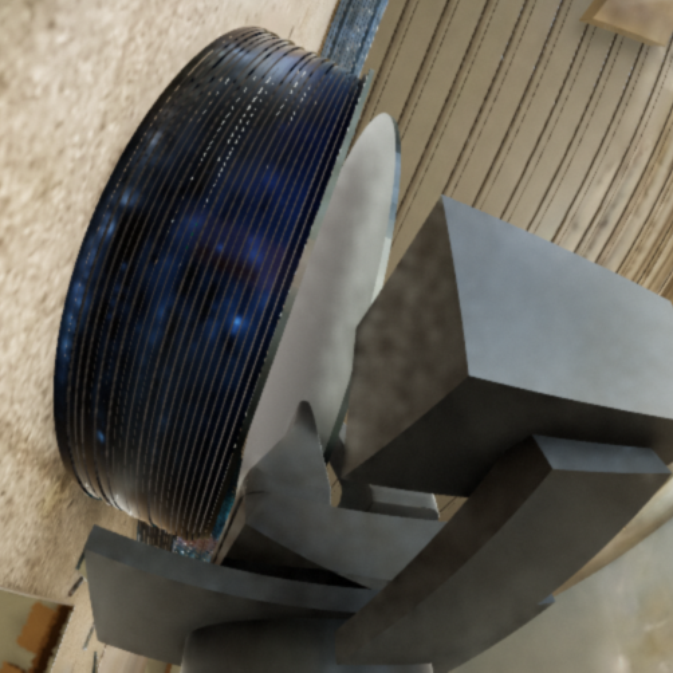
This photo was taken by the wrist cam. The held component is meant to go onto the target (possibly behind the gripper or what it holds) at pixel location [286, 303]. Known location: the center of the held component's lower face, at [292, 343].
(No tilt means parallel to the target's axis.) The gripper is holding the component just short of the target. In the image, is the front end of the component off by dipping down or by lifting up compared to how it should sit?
down

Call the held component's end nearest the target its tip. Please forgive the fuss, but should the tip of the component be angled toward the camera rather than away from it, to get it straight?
No
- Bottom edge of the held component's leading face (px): [230, 543]
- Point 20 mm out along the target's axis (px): [315, 313]
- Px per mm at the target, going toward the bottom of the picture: 1.5
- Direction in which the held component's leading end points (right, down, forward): [-0.93, -0.33, -0.14]
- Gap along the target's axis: 12.7 mm
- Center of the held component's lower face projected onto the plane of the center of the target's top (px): [274, 337]
